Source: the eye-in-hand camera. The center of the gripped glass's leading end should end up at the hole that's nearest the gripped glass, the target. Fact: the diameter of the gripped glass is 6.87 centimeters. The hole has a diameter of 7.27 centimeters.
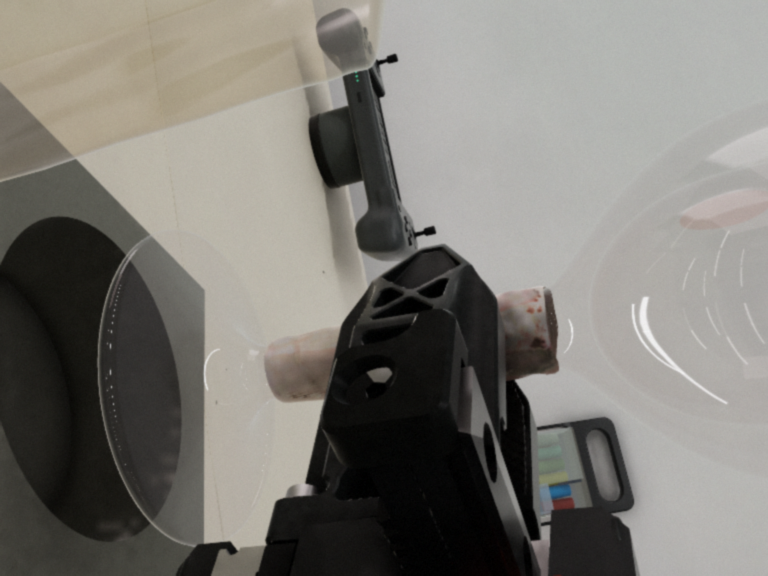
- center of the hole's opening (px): (102, 374)
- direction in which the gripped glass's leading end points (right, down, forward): [-0.94, 0.17, 0.28]
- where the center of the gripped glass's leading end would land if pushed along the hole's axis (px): (111, 404)
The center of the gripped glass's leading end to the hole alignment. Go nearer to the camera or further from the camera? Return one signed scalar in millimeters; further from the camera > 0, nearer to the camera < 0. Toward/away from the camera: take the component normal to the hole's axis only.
-1
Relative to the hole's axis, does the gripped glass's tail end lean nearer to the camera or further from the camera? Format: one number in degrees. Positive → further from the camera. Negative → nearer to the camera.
-6
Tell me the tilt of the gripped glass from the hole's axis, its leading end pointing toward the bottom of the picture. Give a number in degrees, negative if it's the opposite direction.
-4
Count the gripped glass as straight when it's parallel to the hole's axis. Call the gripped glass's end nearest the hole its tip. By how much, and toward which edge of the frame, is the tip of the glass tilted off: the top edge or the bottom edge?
4° toward the top edge
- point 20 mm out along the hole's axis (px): (183, 354)
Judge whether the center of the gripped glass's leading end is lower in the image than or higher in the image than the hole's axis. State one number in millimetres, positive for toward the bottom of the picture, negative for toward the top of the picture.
+7
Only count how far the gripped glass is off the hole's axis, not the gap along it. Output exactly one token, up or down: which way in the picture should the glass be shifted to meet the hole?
up
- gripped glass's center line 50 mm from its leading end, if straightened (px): (416, 332)
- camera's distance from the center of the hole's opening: 18.8 cm
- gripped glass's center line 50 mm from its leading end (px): (414, 349)
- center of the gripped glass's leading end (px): (197, 383)
